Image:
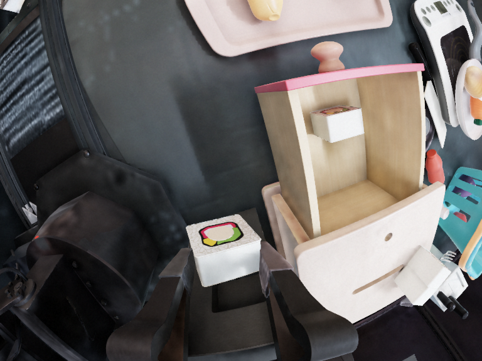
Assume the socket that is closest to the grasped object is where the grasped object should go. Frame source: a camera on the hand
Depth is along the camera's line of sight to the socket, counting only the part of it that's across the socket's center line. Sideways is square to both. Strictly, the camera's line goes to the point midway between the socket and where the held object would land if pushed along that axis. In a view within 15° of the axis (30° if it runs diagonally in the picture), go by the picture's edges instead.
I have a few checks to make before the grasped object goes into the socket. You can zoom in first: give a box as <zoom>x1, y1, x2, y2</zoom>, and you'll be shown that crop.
<zoom>150, 210, 270, 330</zoom>
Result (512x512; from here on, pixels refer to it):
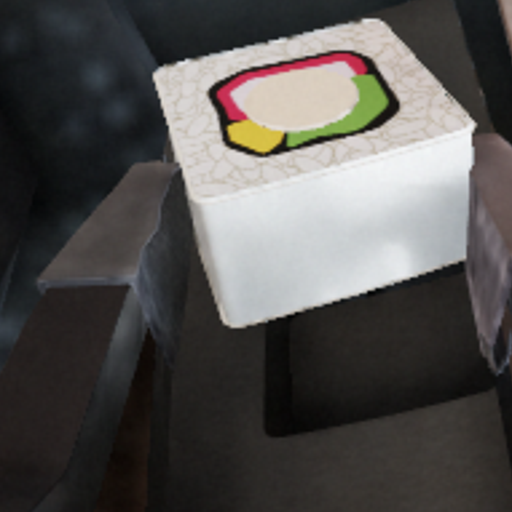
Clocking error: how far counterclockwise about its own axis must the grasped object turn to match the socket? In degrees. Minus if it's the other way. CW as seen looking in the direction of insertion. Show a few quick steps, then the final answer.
Across its leading end, its midline runs from (197, 251) to (433, 186)
Matched to the socket, that would run from (196, 228) to (443, 206)
So it's rolled about 17° counterclockwise
=> -17
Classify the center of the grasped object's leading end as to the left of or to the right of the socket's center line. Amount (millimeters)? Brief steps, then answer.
Leading end at (318, 219), socket at (371, 327)
Gap along the axis ≈ 27.4 mm
Pushed straight in, it lands at (371, 326)
Its miss has a component of 0.7 px right
Scale that way ≈ 5.96 px/mm
Offset = 0.7 / 5.96 = 0.1 mm
=> Right, 0.1 mm
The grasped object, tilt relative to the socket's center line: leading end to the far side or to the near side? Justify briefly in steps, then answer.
If it were straight, the grasped object would be seen about 49° from end-on
It's seen about 51° from end-on
Its rear end leans 51 - 49 = 2° to the far side, so its leading end points to the near side
=> Near side
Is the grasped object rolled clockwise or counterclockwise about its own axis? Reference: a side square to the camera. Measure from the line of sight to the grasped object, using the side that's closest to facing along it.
Counterclockwise
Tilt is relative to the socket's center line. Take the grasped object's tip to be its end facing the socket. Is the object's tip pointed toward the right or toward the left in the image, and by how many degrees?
Toward the left, 13°
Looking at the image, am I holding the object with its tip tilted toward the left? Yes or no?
Yes
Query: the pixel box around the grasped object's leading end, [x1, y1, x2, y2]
[175, 128, 487, 334]
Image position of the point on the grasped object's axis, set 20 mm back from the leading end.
(302, 108)
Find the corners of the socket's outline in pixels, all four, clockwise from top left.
(264, 273), (464, 222), (502, 387), (264, 440)
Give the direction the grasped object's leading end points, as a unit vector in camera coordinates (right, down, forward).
[0.08, 0.95, 0.30]
